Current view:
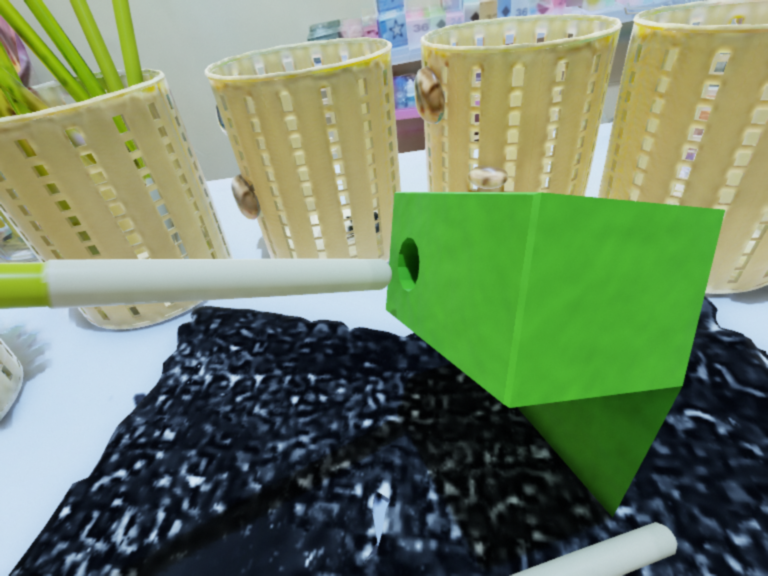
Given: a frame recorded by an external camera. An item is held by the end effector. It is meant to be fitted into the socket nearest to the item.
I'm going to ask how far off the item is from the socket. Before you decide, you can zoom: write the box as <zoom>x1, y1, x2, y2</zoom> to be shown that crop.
<zoom>270, 190, 490, 410</zoom>
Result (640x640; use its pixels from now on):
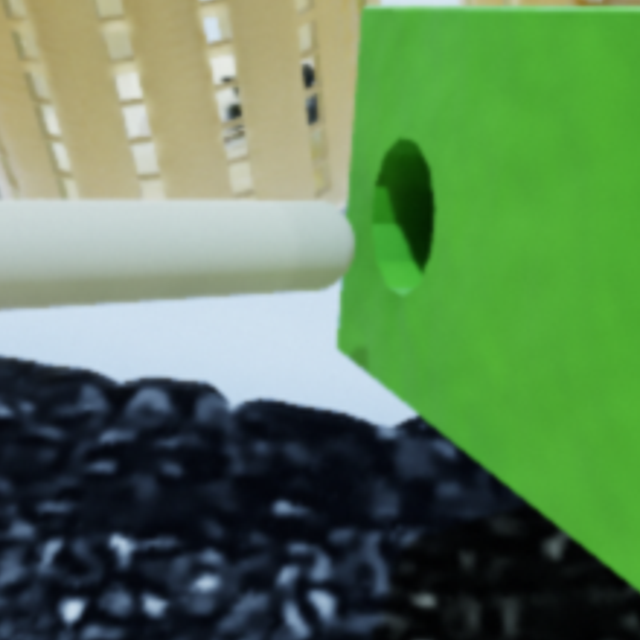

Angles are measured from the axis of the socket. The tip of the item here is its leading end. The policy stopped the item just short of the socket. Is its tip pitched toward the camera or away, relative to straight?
Its tip is pitched away from the camera.

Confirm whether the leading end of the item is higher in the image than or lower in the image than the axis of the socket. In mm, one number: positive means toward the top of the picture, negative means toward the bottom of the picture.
-2.4

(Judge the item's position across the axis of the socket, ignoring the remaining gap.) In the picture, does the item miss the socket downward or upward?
It misses downward in the picture.

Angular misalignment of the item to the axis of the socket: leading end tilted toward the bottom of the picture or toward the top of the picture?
Up

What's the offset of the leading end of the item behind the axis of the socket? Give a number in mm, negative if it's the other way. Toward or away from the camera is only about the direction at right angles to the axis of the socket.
2.9
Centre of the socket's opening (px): (401, 216)
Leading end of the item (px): (337, 244)
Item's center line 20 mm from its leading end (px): (110, 251)
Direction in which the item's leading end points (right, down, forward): [0.84, -0.04, 0.54]
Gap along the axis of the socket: 4.4 mm
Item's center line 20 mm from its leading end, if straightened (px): (94, 242)
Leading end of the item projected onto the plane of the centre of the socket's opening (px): (387, 245)
